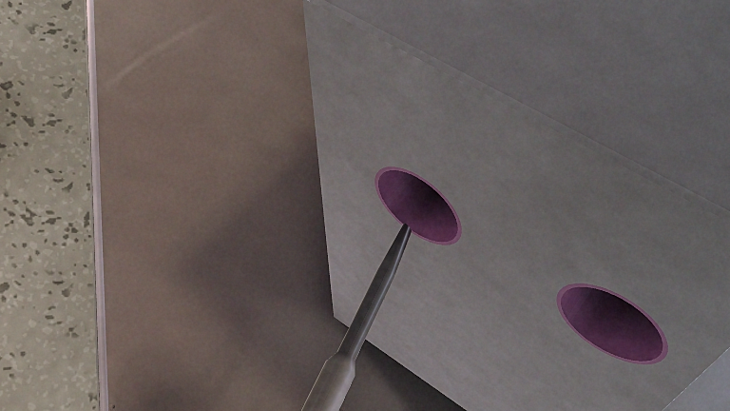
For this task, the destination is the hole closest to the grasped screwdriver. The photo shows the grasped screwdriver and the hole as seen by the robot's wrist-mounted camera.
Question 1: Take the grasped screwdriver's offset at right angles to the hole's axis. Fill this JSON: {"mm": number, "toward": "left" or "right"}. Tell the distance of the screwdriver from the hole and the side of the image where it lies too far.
{"mm": 0.7, "toward": "right"}

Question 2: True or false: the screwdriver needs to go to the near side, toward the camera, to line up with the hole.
True

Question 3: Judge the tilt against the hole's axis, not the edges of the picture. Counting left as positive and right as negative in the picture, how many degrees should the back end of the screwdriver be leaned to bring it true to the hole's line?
13°
